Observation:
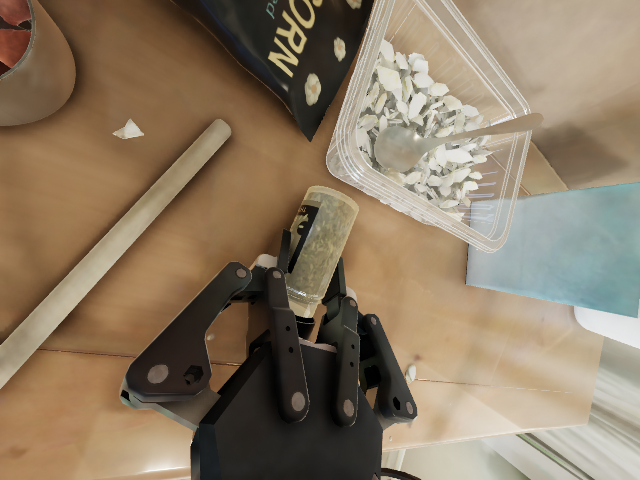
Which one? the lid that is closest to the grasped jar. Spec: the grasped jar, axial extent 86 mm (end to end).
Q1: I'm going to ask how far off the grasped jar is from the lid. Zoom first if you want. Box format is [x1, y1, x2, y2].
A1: [200, 150, 420, 370]
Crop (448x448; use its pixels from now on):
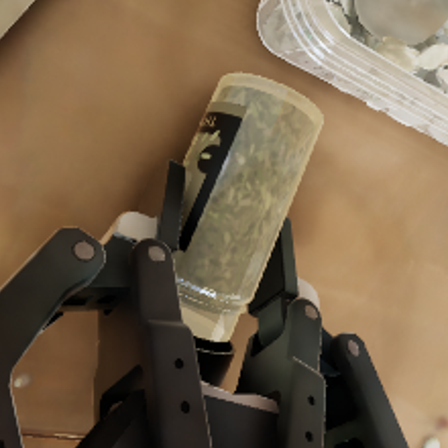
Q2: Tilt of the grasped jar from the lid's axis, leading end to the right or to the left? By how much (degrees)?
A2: 1 degree left
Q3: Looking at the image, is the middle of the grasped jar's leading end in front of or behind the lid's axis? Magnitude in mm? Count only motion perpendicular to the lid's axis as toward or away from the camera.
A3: Unclear from this view: probably between 8.0 mm in front and 6.0 mm behind. I'd look again from closer, or from another side.
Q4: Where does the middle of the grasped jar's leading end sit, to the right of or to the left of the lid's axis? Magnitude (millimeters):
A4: 0.6 mm right
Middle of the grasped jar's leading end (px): (180, 317)
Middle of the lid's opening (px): (175, 325)
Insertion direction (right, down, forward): [-0.37, 0.92, -0.14]
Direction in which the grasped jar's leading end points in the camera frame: [-0.38, 0.92, -0.12]
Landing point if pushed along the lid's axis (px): (178, 324)
